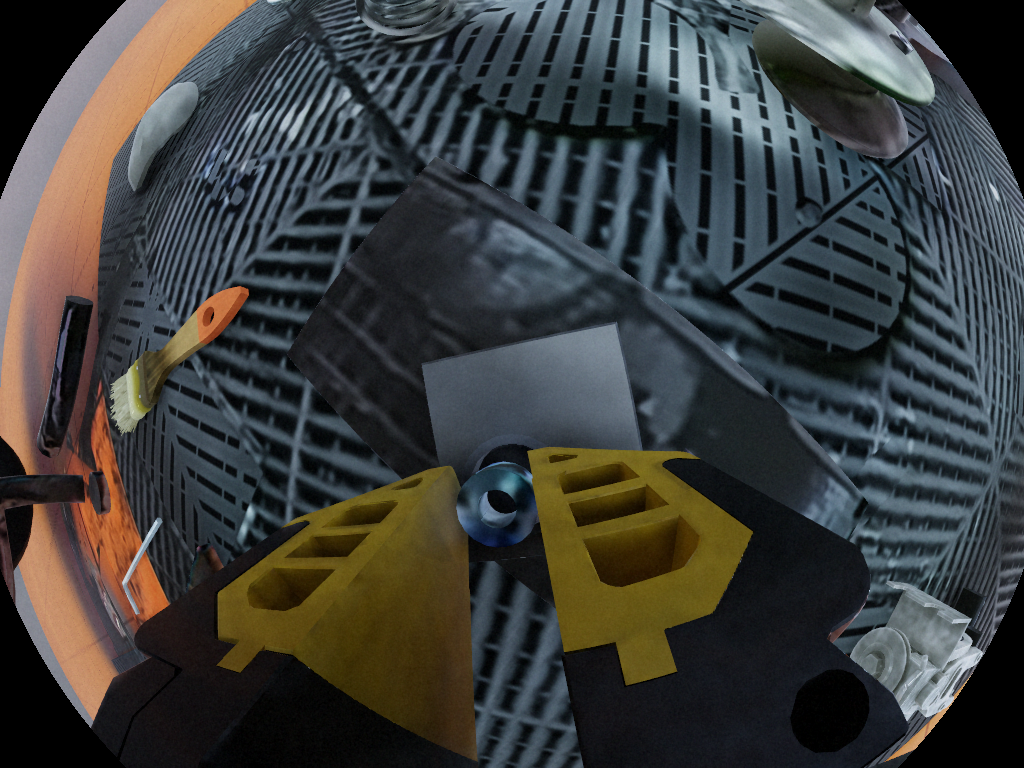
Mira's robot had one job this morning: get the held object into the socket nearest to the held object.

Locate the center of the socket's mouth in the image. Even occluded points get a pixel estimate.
(513, 487)

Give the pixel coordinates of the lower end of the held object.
(505, 496)

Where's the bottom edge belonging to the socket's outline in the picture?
(513, 529)

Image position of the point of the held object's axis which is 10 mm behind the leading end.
(498, 505)

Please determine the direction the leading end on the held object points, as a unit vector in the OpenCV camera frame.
[0.13, 0.07, 0.99]

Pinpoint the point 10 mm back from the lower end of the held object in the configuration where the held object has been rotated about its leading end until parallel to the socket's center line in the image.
(497, 506)

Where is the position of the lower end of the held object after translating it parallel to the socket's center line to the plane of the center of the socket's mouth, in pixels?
(508, 492)

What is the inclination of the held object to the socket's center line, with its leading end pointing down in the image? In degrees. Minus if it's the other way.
1

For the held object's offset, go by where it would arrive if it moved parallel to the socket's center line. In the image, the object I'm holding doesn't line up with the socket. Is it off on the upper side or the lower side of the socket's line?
lower

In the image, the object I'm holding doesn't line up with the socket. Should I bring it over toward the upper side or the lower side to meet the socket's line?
upper

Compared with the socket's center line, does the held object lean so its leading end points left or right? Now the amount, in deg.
left, 2 degrees
